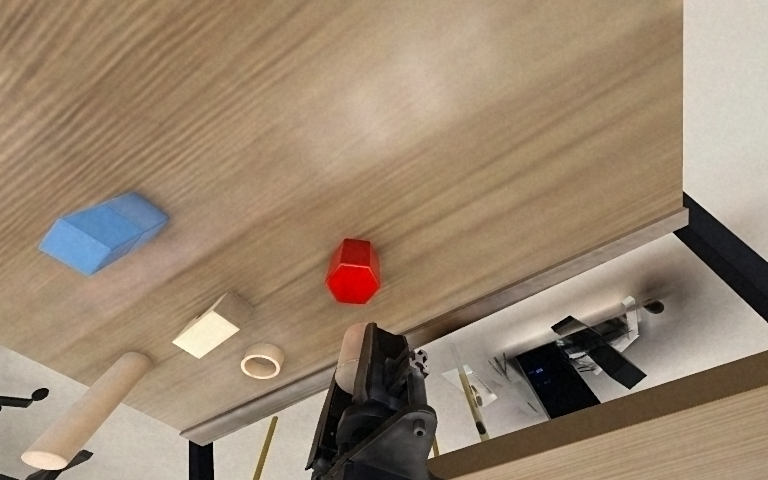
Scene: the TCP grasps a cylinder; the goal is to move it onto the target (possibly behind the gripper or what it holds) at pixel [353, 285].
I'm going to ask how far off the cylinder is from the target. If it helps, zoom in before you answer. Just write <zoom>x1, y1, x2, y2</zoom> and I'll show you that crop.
<zoom>300, 230, 450, 380</zoom>
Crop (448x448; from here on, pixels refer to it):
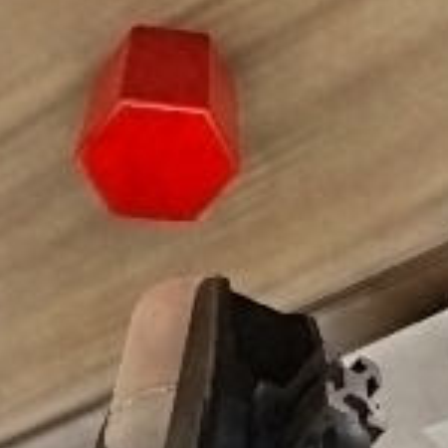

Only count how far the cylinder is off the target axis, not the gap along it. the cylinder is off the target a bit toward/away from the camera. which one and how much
away, 15 mm

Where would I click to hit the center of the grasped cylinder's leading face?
(196, 325)

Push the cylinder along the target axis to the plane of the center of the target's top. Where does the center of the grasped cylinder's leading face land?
(199, 213)

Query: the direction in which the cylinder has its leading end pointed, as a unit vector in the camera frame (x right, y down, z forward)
[0.03, -0.40, 0.92]

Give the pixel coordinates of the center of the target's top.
(158, 166)

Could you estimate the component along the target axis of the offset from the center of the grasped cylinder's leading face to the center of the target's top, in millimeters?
36 mm

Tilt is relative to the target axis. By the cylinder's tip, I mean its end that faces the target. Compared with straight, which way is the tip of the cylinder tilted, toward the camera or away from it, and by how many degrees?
Away from the camera, 4°

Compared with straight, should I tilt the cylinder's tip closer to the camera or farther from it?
Closer to the camera.
